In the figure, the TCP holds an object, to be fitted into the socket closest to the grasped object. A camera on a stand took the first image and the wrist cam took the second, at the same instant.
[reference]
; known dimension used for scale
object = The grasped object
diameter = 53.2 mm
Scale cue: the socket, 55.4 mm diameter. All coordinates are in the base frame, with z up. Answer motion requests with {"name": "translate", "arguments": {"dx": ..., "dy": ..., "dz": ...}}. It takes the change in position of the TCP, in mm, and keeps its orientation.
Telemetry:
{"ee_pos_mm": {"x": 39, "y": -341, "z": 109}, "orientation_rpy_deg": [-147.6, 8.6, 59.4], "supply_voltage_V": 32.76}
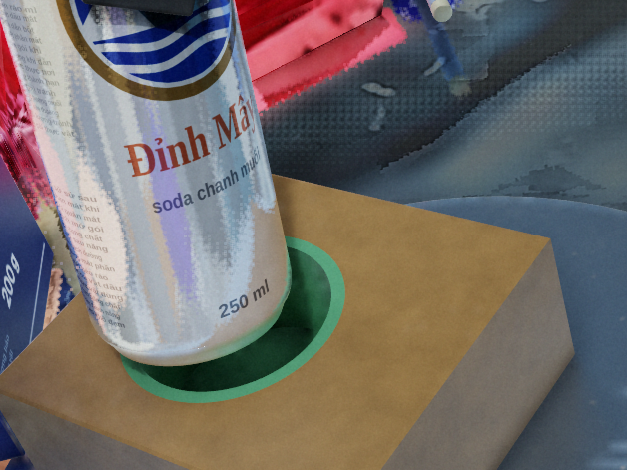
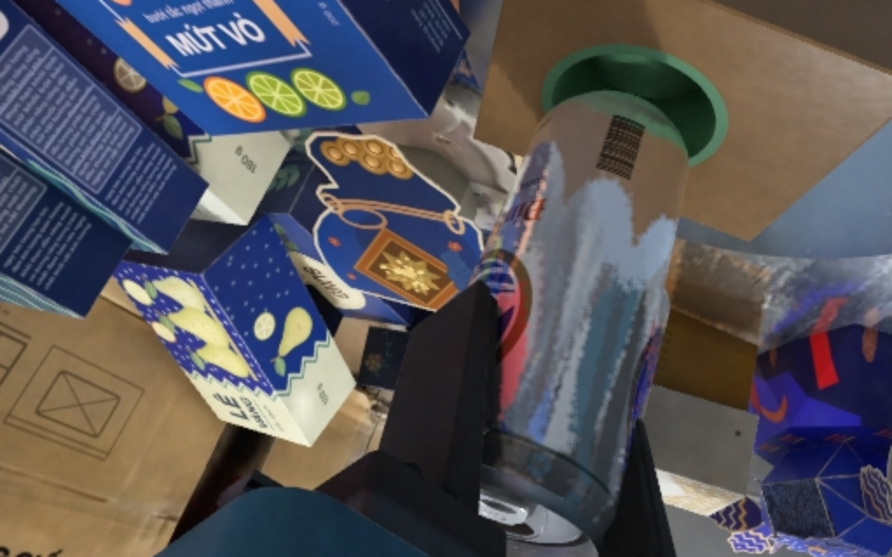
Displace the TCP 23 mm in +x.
{"name": "translate", "arguments": {"dx": 23, "dy": 0, "dz": 0}}
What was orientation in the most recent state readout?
[-147.6, 8.6, 59.4]
